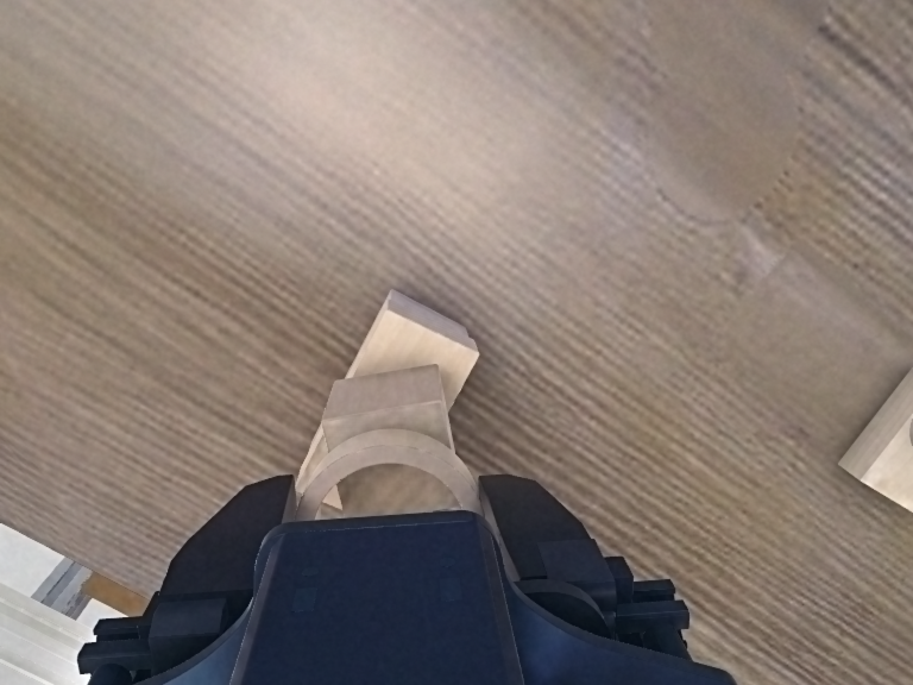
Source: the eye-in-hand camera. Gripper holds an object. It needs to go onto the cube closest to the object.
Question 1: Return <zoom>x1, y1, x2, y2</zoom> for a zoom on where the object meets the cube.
<zoom>180, 300, 550, 670</zoom>
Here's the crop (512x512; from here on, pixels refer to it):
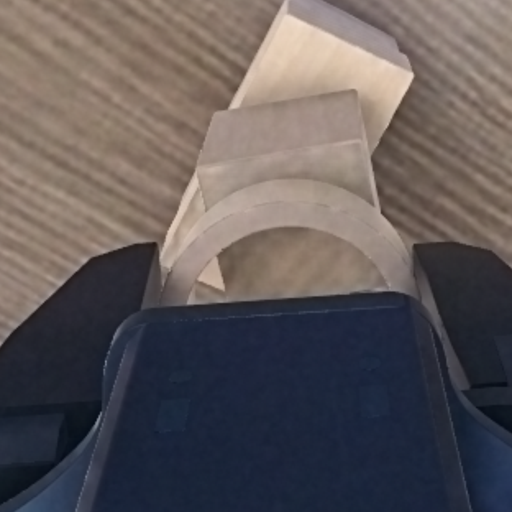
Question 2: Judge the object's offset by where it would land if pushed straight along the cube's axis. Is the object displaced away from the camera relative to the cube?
Yes
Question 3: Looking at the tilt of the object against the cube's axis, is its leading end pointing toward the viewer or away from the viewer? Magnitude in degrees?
8° away
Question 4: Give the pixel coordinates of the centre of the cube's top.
[294, 228]
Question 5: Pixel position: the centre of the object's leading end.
[293, 297]
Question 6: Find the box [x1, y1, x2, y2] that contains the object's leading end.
[169, 178, 416, 412]
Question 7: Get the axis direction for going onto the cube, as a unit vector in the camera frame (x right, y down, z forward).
[-0.06, -0.25, 0.97]
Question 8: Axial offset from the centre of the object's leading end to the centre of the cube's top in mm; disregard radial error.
7 mm
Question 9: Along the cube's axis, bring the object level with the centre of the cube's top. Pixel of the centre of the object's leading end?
[294, 277]
